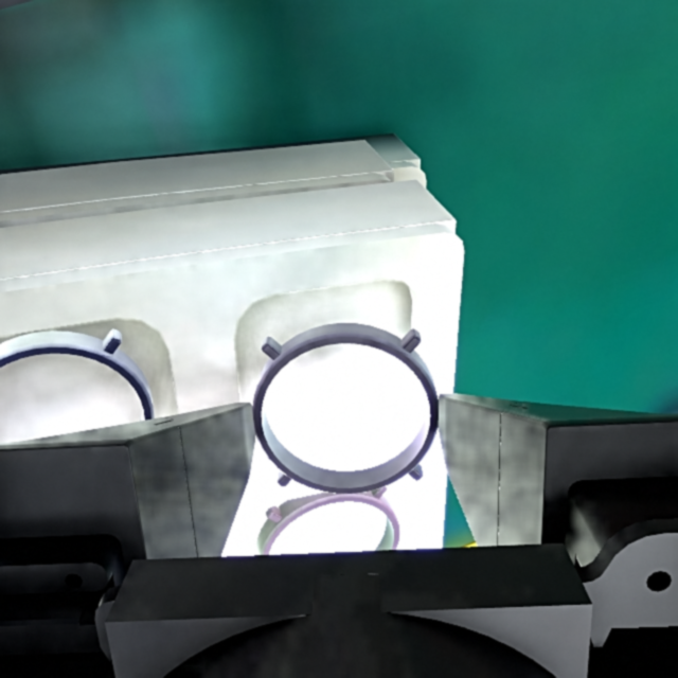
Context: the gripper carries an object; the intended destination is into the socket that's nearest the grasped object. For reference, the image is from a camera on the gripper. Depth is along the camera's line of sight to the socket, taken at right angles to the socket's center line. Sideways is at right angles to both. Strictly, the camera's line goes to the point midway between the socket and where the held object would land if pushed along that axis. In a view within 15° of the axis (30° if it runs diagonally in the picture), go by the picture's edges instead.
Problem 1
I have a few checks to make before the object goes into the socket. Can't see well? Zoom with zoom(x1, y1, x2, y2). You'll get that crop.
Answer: zoom(120, 230, 500, 610)
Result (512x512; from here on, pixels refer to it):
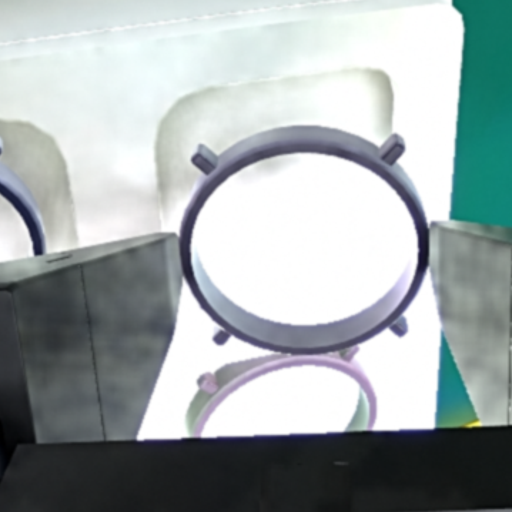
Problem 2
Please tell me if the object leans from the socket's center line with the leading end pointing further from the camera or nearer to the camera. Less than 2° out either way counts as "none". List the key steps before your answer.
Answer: Leading end at x=304, y=234
10 mm back along its center line: x=304, y=262
If it were straight, that would be at x=320, y=265
The difference has a component of 8.4 px nearer to the camera
At about 4.17 px/mm, that's 8.4 / 4.17 = 2.0 mm
Its tail end leans asin(2.0 / 10) = 12° that way, so its leading end points further from the camera
Answer: further
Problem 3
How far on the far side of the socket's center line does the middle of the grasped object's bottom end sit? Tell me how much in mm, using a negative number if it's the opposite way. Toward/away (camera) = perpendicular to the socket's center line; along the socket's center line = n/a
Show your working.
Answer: Leading end at x=304, y=234, socket at x=284, y=192
Gap along the axis ≈ 13.4 mm
Pushed straight in, it lands at x=284, y=196
Its miss has a component of 3.3 px further from the camera
Scale that way ≈ 3.97 px/mm
Offset = 3.3 / 3.97 = 0.8 mm
Answer: 0.8
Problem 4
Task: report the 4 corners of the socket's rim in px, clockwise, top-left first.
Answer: x=147, y=93, x=410, y=56, x=396, y=271, x=168, y=316
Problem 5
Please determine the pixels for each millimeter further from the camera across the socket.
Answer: 4.0
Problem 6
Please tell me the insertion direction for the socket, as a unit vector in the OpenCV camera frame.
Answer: [-0.28, -0.50, 0.82]
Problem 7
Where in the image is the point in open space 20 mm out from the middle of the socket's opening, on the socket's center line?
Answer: x=314, y=251
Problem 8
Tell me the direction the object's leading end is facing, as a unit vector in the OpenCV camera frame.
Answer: [0.01, -0.43, 0.90]
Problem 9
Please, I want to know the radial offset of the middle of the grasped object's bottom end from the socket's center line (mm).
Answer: 0.9 mm
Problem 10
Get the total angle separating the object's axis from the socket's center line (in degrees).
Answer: 18°
